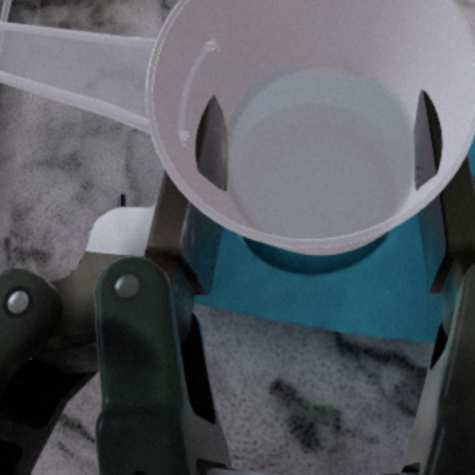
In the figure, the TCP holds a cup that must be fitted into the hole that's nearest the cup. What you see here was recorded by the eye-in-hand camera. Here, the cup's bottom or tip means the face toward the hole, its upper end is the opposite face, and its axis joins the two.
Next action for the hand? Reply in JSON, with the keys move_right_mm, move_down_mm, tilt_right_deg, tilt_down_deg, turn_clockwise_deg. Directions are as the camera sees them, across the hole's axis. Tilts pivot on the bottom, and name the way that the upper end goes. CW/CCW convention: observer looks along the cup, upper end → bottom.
{"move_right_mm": -2.7, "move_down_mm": -0.6, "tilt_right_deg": 1, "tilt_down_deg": -5, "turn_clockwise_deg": 0}
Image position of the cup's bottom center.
[321, 154]
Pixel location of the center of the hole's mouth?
[313, 185]
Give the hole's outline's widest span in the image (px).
180 px
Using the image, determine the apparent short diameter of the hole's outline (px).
170 px
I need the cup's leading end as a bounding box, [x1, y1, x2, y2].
[222, 62, 421, 254]
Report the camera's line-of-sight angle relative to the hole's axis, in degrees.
15°
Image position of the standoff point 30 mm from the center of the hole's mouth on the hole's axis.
[308, 150]
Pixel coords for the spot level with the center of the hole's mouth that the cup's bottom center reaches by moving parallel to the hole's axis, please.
[323, 187]
